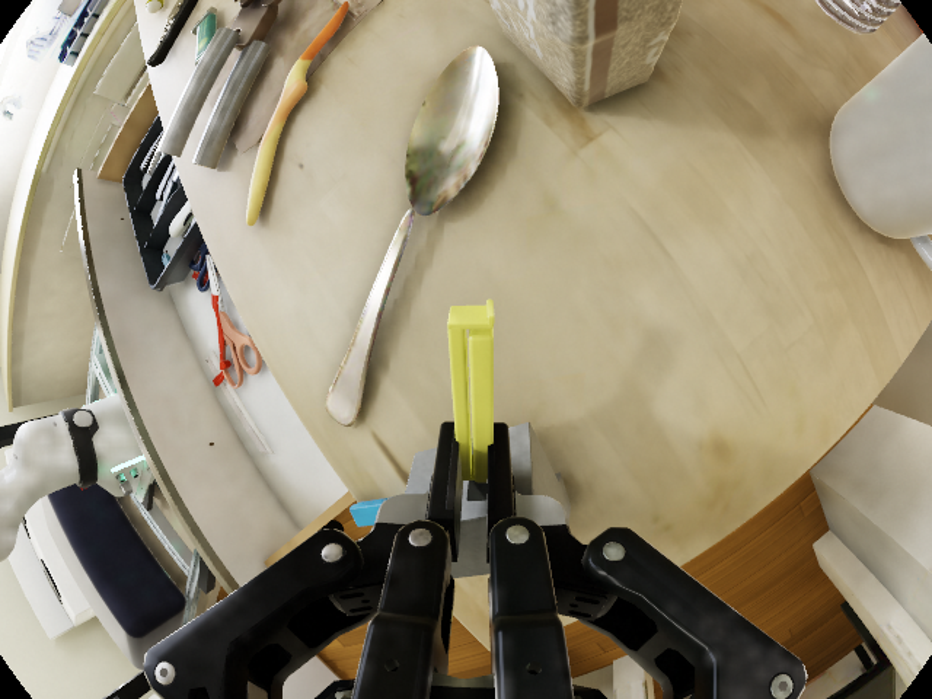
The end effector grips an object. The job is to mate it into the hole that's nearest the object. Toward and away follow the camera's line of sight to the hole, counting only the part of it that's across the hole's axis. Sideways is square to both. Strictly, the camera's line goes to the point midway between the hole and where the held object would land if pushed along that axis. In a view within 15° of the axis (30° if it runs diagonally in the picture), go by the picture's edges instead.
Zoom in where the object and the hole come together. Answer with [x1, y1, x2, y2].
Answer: [330, 330, 550, 550]
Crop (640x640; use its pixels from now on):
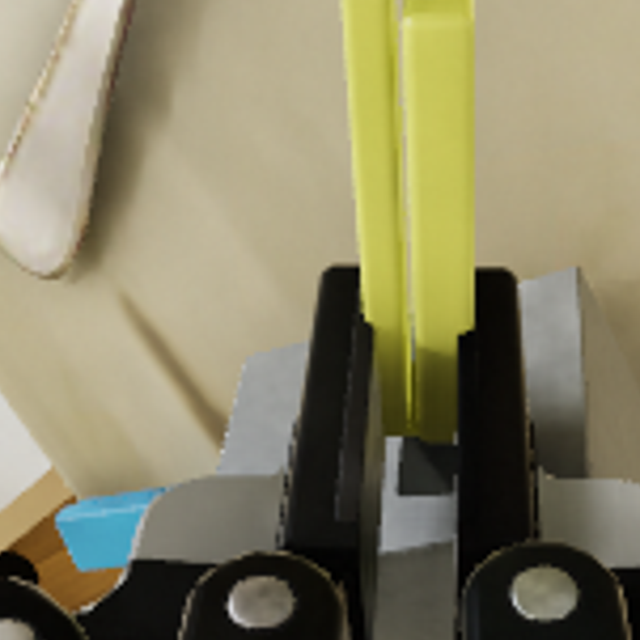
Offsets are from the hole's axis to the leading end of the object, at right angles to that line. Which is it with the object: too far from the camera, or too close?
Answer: Too close to the camera, 2.2 mm.
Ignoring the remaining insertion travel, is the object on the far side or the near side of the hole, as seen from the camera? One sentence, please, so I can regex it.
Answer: It is on the near side.
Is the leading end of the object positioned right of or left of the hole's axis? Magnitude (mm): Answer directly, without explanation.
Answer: right, 0.7 mm
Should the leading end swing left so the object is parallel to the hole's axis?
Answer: no
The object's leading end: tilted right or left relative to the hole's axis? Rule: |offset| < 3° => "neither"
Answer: left
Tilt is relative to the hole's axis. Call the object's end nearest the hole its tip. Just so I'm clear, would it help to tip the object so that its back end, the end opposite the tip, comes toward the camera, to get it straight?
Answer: No
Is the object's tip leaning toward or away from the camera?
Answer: It's leaning away from the camera.
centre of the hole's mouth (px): (443, 449)
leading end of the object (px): (423, 409)
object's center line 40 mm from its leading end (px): (413, 100)
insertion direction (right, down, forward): [0.43, 0.79, 0.45]
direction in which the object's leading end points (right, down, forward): [0.04, 0.87, 0.50]
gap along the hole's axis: 9.2 mm
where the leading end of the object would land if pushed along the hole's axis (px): (456, 457)
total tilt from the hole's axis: 23°
